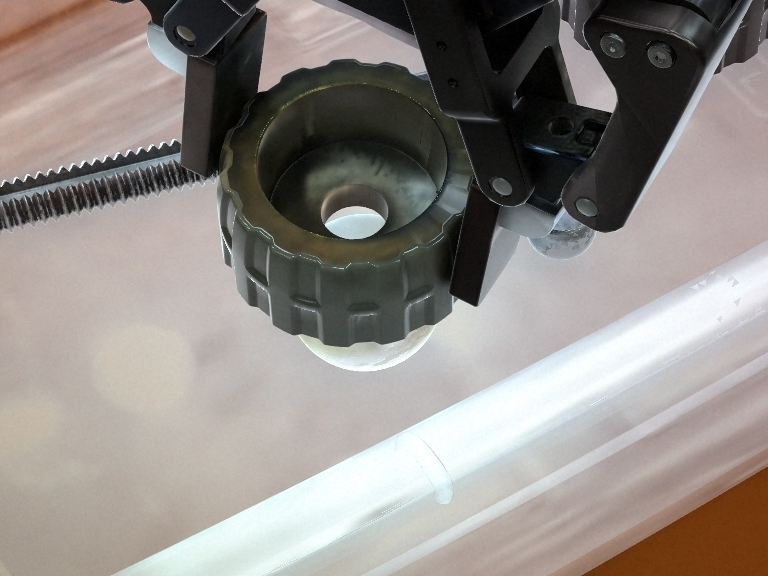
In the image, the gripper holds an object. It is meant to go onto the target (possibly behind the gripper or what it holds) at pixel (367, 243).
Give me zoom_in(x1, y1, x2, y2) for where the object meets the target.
zoom_in(170, 50, 550, 430)
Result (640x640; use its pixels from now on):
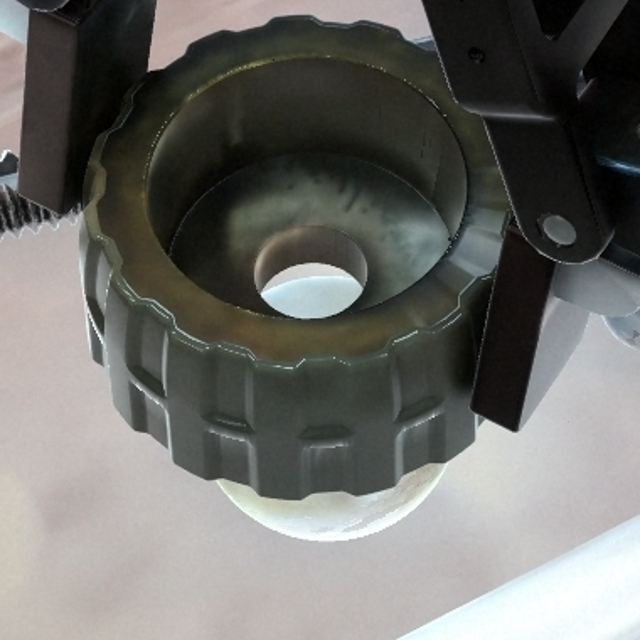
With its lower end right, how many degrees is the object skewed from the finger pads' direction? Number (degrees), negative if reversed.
4
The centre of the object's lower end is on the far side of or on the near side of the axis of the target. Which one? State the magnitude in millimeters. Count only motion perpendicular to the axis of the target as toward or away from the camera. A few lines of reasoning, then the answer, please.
Lower end at (312, 313), target at (332, 325)
Gap along the axis ≈ 3.2 mm
Pushed straight on, it lands at (312, 328)
Its miss has a component of 3.9 px to the near side
Scale that way ≈ 5.69 px/mm
Offset = 3.9 / 5.69 = 0.7 mm
Answer: Near side, 0.7 mm
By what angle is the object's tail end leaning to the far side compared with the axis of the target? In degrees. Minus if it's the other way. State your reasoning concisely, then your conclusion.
If it were straight, the object would be seen about 40° from end-on
It's seen about 34° from end-on
Its tail end leans 40 - 34 = 6° to the near side, so its lower end points to the far side
Answer: -6
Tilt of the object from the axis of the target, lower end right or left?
Right
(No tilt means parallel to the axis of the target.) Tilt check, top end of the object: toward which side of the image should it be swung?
Right
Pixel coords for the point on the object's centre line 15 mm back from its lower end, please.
(309, 249)
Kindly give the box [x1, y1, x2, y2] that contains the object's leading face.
[88, 133, 537, 504]
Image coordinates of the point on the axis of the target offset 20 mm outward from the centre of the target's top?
(337, 228)
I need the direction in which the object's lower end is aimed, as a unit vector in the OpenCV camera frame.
[0.02, 0.54, 0.84]
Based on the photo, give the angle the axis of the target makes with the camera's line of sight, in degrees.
40 deg
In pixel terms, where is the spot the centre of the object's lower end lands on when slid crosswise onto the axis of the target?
(332, 310)
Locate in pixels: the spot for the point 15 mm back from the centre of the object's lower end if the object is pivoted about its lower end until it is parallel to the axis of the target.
(316, 240)
